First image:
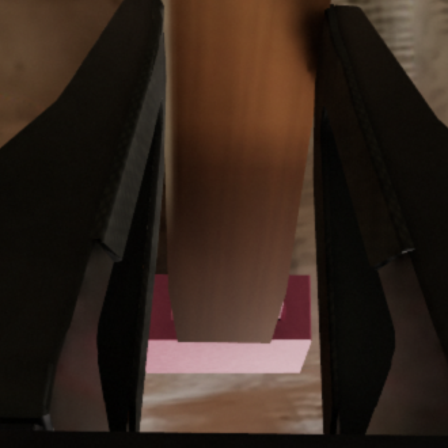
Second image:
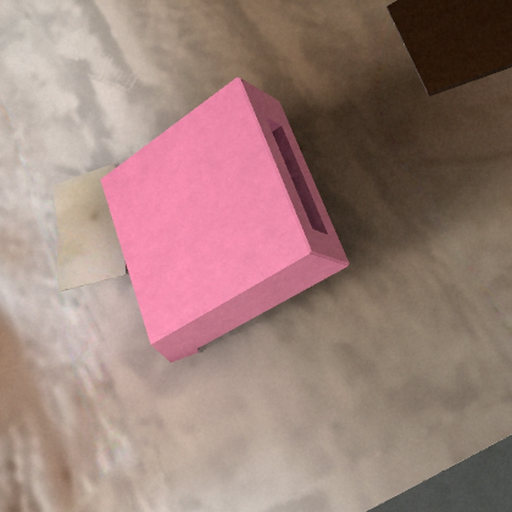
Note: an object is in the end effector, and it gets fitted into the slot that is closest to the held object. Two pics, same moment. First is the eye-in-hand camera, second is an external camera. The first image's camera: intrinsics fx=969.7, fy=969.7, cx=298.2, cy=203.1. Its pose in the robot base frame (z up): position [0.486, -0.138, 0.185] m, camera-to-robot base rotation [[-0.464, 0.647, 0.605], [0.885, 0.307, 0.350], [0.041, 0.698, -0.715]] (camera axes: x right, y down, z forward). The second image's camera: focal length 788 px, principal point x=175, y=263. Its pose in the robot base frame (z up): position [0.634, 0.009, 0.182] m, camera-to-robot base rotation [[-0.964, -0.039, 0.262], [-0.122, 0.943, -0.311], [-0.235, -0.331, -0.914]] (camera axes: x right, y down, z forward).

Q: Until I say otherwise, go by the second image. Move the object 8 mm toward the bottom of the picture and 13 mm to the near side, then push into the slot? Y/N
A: No. That move goes the wrong way. Tilt the object's rear end 10° toward the top of the picture and 14° to the near side, pivoting on its leading end. Move the object 8 mm toward the bottom of the picture and 13 mm to the far side. Then push it straight in.
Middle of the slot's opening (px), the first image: x=228, y=306
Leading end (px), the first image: x=224, y=339
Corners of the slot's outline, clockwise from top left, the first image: x=171, y=292, x=285, y=293, x=285, y=320, x=170, y=320
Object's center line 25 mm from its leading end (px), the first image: x=228, y=272
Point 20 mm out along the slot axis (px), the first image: x=228, y=284
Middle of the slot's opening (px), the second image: x=296, y=174
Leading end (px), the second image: x=407, y=50
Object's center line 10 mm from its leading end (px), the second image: x=463, y=24
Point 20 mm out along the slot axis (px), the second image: x=379, y=121
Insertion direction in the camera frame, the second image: [-0.74, 0.46, 0.49]
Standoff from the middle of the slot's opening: 33 mm
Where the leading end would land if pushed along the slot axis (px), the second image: x=255, y=152
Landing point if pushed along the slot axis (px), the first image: x=224, y=369
